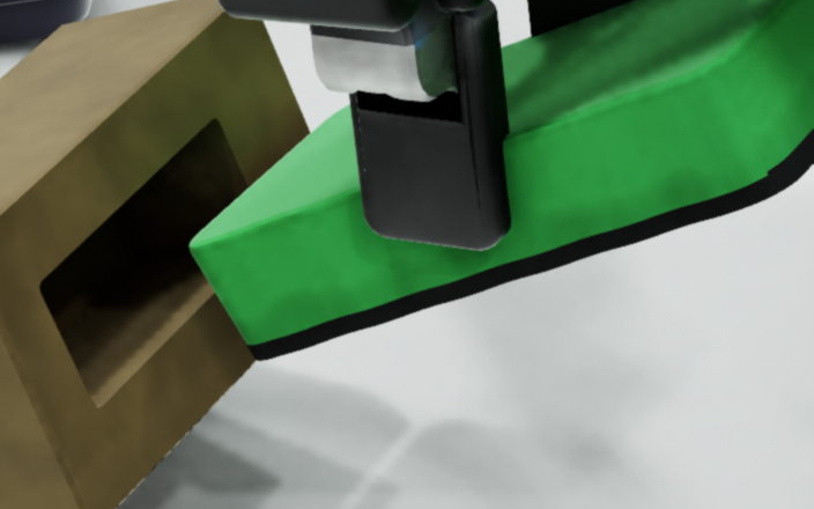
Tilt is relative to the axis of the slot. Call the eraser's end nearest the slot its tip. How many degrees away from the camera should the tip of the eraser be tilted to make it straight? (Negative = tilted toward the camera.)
-3.3°
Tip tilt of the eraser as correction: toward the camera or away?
As correction, the tip should be tilted 3.3° toward the camera.
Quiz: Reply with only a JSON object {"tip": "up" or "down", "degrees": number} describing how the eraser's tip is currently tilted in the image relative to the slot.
{"tip": "down", "degrees": 7.0}
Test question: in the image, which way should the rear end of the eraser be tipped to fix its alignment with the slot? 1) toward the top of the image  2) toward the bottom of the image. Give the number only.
2
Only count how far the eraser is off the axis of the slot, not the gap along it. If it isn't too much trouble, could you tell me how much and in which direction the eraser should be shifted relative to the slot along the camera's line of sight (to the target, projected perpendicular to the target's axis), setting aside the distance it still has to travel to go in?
25.2 mm toward the camera
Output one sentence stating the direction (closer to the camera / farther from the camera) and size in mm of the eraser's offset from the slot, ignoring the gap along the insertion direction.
The eraser is 25.2 mm farther from the camera.
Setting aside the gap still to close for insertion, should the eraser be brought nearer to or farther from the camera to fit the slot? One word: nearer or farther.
nearer
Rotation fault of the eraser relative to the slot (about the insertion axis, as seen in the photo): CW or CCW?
CW
